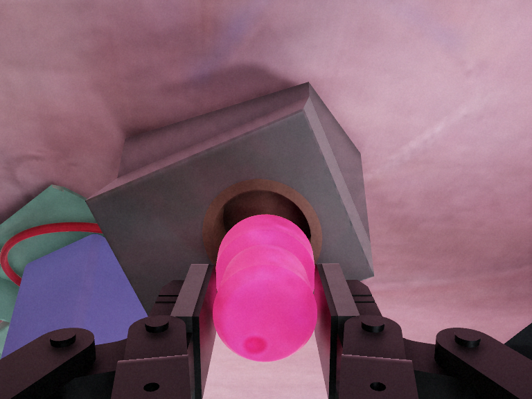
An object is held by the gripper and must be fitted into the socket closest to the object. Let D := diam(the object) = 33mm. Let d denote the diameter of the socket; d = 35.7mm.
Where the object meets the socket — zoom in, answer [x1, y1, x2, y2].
[110, 160, 340, 390]
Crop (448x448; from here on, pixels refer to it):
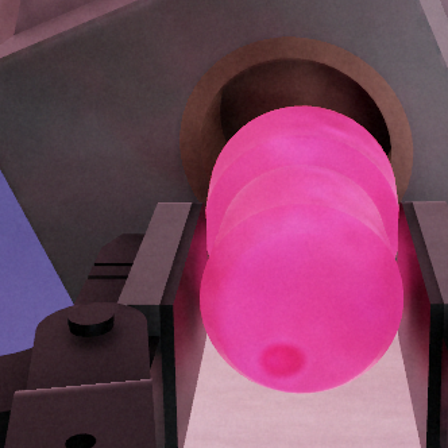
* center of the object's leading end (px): (302, 191)
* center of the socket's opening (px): (294, 150)
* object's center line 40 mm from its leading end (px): (301, 289)
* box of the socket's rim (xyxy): [200, 58, 391, 237]
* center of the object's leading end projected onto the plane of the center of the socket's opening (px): (308, 173)
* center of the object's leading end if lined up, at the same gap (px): (287, 167)

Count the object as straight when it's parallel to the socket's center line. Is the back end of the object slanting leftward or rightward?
It slants rightward.

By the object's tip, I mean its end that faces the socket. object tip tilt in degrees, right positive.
-6

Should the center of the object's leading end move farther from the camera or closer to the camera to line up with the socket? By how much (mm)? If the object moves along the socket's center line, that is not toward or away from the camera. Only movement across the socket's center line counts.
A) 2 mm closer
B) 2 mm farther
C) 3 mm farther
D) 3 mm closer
D

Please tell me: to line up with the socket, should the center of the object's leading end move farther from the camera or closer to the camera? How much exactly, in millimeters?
closer, 3 mm

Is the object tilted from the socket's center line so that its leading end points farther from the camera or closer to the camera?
farther

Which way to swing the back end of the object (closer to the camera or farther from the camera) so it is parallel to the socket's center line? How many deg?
farther, 7°
